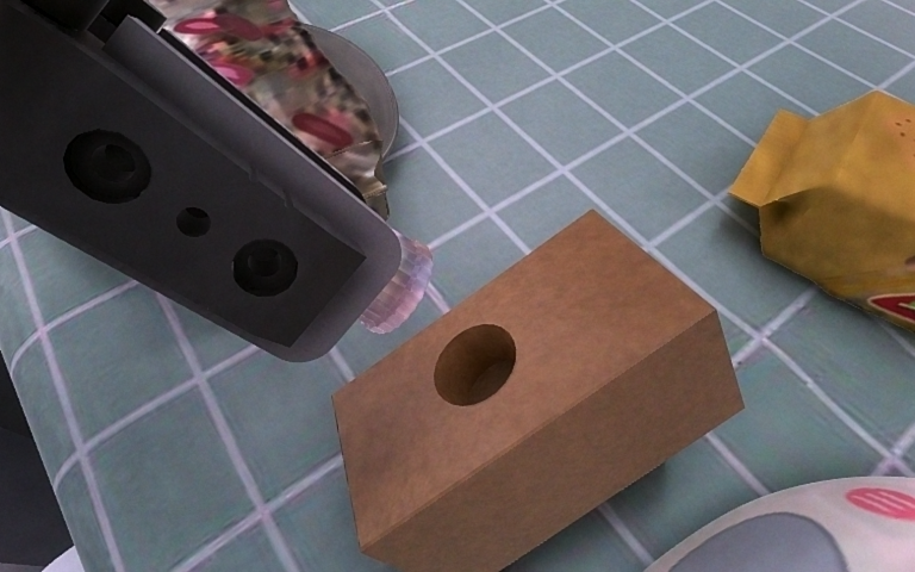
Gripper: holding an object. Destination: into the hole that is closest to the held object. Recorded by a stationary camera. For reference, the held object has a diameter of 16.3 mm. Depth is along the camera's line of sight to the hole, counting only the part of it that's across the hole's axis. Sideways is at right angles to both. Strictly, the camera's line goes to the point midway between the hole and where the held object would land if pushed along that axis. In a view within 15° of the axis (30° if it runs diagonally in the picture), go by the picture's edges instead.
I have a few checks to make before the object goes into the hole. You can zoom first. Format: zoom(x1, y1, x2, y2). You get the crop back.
zoom(280, 250, 570, 540)
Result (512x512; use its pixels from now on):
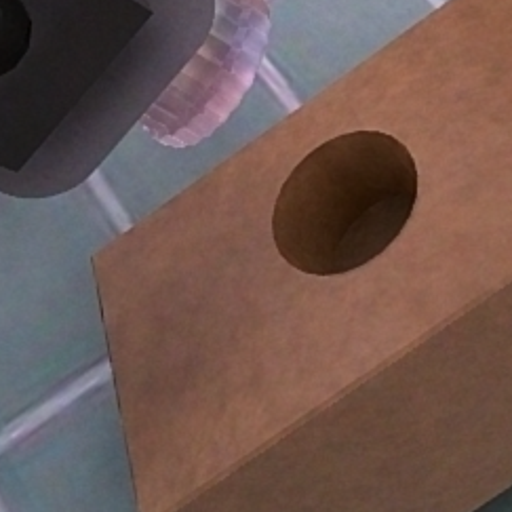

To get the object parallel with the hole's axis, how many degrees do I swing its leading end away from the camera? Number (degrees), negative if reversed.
+10.8

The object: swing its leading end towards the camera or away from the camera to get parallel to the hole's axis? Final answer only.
Away

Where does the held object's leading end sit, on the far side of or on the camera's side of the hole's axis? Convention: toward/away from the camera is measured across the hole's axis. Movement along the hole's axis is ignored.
Camera's side

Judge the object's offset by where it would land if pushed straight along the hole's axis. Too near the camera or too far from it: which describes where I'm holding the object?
Too near the camera.
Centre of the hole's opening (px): (342, 199)
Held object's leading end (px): (217, 70)
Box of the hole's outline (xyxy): [271, 130, 418, 275]
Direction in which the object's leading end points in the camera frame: [0.74, 0.47, 0.48]
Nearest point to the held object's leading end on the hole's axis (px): (208, 55)
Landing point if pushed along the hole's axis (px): (352, 214)
